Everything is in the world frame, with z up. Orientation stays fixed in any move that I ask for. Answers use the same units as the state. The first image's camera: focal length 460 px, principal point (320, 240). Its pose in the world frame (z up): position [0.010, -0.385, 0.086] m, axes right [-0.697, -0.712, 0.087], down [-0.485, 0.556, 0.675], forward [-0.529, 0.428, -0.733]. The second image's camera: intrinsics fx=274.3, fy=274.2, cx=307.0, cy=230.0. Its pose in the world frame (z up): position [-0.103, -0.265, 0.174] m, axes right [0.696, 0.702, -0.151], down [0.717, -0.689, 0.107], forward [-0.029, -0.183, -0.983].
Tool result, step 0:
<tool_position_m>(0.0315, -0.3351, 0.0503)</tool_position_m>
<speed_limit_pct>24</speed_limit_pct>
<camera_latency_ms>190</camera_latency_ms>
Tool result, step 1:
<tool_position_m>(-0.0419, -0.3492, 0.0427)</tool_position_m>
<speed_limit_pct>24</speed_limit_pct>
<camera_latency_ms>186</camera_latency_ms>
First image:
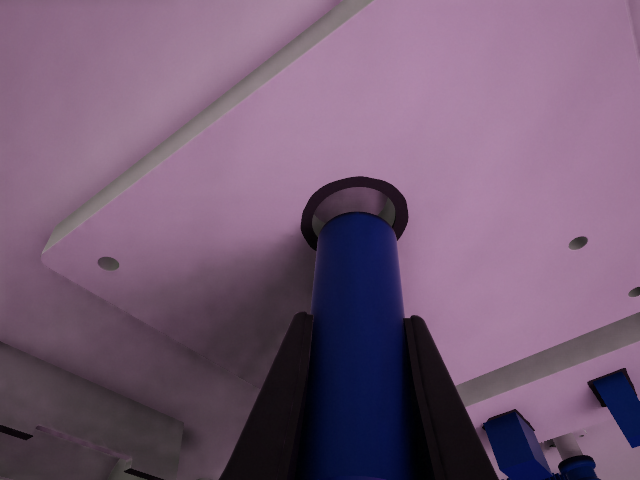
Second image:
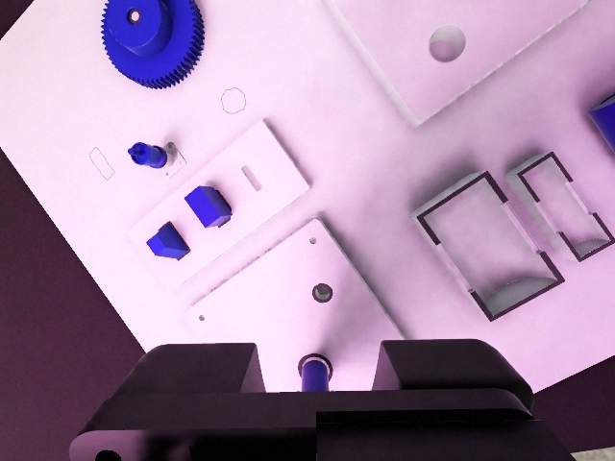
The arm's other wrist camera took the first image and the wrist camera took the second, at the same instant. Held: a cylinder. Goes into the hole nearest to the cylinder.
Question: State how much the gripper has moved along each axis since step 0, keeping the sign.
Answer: (-0.0734, -0.0141, -0.0076)

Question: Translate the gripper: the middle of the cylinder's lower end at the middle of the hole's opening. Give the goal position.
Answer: (-0.0405, -0.3505, 0.0386)

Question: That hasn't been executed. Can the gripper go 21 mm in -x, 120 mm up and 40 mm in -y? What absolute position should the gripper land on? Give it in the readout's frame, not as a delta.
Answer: (-0.0629, -0.3892, 0.1627)
